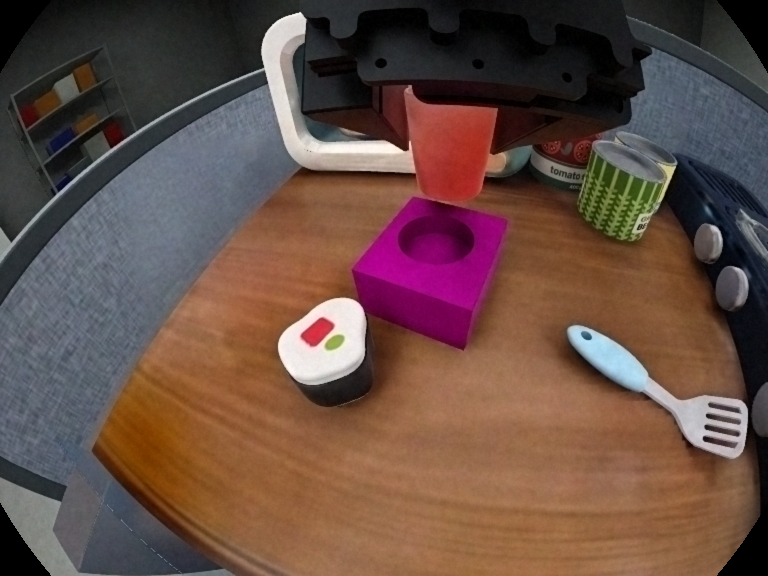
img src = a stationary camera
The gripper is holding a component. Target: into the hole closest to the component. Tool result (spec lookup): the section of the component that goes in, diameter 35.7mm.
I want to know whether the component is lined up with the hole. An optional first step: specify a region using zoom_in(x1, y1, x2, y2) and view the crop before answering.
zoom_in(310, 50, 590, 330)
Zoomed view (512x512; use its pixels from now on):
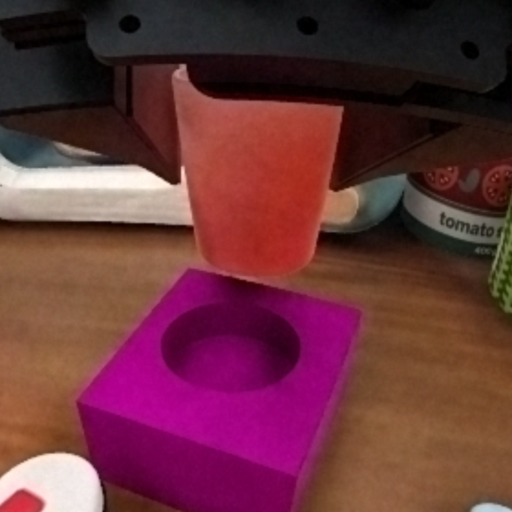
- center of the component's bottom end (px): (255, 252)
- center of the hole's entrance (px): (230, 342)
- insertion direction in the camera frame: [0.10, 0.66, 0.75]
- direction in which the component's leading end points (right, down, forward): [0.09, 0.69, 0.72]
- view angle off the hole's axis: 51 degrees

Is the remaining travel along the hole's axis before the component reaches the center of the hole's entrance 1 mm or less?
no
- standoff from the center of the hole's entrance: 12.3 mm
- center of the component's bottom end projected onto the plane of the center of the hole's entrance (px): (254, 288)
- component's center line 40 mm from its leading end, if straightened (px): (256, 119)

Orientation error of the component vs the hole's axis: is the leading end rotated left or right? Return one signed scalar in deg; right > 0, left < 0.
-1

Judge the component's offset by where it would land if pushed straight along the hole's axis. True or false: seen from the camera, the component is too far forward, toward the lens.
False

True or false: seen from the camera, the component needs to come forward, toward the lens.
True

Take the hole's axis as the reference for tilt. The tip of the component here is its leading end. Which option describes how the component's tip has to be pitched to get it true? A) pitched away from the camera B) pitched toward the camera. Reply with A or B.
A
